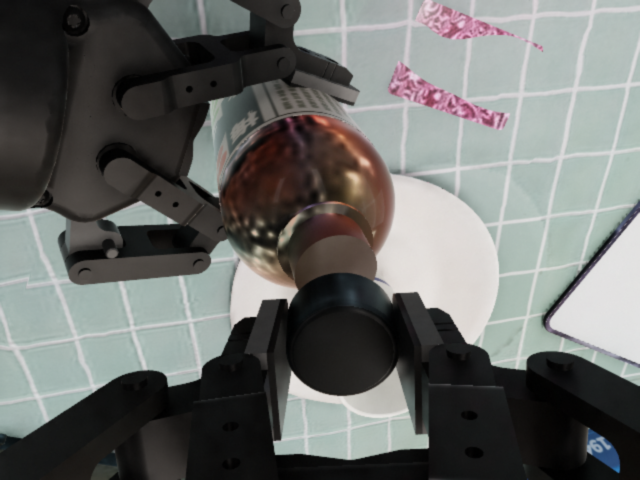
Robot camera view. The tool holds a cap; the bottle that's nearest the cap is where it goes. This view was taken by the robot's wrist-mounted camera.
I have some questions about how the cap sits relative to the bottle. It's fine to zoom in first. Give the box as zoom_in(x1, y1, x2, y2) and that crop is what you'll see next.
zoom_in(260, 240, 450, 430)
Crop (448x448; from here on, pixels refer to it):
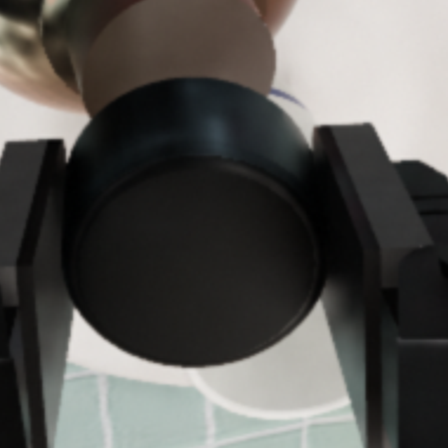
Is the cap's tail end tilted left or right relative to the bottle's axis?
Left
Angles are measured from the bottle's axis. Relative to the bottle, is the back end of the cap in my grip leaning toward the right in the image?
No
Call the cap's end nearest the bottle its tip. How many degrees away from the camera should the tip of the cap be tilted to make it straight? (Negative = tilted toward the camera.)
-8°
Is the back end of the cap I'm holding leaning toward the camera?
Yes.
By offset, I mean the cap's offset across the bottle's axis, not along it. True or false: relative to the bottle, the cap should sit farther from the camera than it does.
False
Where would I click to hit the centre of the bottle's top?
x=179, y=76
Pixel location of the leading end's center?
x=190, y=185
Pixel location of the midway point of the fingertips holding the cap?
x=193, y=228
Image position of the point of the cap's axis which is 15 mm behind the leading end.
x=196, y=261
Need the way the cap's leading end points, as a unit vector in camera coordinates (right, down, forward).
[-0.01, -0.43, 0.90]
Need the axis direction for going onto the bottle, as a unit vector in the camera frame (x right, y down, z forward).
[-0.20, -0.49, 0.85]
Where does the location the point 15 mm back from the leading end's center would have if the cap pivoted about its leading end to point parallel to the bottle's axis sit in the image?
x=221, y=267
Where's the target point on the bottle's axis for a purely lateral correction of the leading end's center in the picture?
x=199, y=122
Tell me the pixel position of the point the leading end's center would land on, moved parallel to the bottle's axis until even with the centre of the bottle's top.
x=171, y=137
